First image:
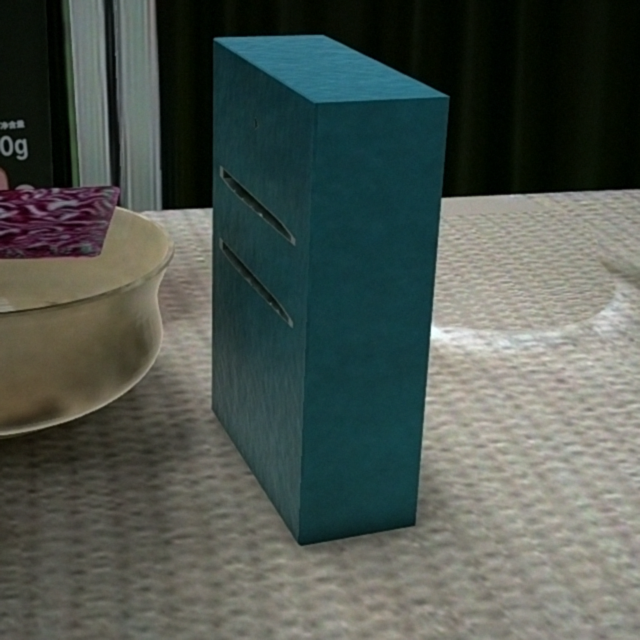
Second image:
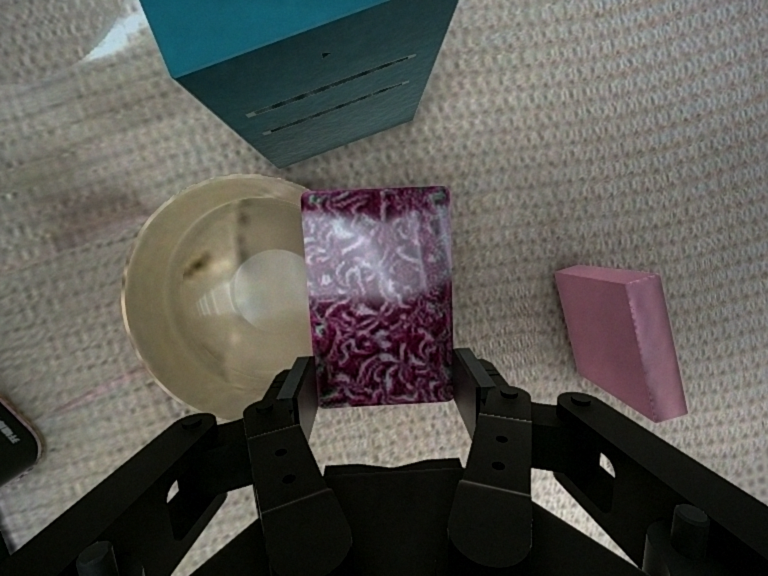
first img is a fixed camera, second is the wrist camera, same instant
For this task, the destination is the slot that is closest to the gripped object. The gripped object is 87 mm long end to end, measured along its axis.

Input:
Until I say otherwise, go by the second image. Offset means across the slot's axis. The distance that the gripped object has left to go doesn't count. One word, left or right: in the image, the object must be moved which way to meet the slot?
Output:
left
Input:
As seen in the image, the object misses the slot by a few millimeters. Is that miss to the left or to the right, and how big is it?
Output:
To the right, 2.4 mm
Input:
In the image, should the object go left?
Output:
Yes
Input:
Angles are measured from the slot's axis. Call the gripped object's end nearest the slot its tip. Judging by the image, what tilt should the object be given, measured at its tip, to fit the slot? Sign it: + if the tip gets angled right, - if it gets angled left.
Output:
-17.4°
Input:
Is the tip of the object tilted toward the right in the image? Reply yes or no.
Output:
yes
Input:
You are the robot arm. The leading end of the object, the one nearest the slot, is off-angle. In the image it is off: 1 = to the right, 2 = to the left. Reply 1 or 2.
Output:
1
